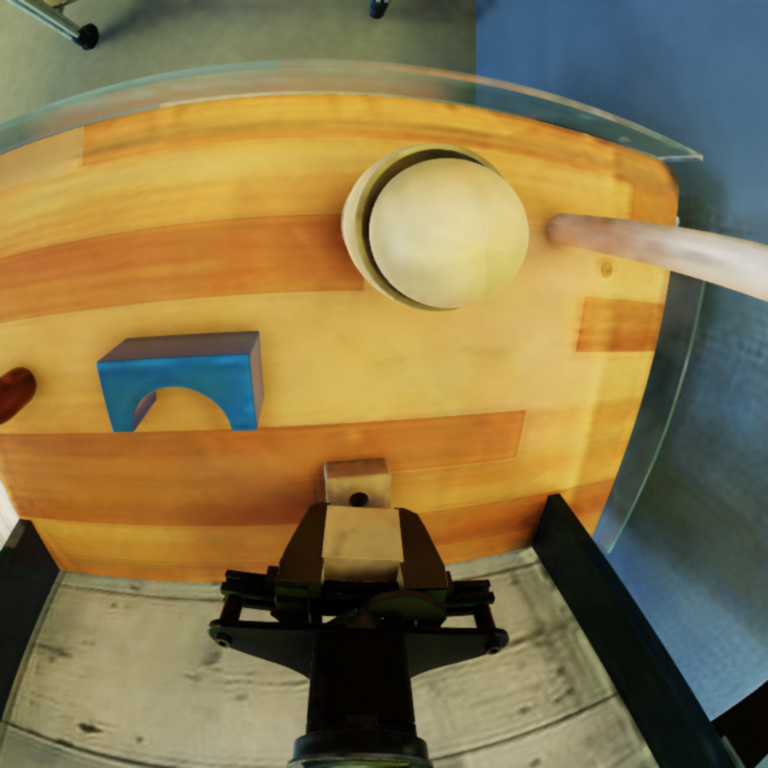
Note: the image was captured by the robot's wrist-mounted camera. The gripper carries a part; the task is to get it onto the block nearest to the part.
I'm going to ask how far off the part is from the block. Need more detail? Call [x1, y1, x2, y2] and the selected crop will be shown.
[280, 430, 450, 600]
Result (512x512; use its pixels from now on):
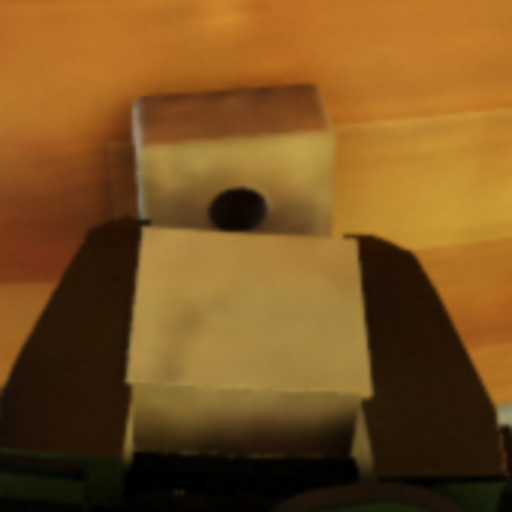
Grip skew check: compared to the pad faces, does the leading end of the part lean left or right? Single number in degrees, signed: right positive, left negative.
-0.1
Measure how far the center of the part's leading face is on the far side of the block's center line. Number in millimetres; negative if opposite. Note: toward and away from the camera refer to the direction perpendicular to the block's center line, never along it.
2.4
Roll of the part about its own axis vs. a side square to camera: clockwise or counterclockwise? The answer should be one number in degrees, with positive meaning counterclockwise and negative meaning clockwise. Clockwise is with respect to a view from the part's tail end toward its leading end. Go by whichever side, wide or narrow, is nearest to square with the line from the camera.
-3.3
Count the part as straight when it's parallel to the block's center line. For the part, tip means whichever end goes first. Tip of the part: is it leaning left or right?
Right.
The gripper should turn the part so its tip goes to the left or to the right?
So the tip goes to the left.
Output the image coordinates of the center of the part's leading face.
(243, 304)
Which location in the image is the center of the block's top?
(239, 215)
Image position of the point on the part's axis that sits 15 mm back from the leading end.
(242, 381)
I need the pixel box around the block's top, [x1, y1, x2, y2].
[135, 131, 338, 290]
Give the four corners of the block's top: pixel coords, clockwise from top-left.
(135, 148), (338, 131), (332, 273), (147, 290)
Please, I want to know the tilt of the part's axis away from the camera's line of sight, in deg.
45.3°
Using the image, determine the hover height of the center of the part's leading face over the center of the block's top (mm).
17.1 mm
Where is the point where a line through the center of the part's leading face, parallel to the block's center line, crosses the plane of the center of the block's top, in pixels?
(228, 228)
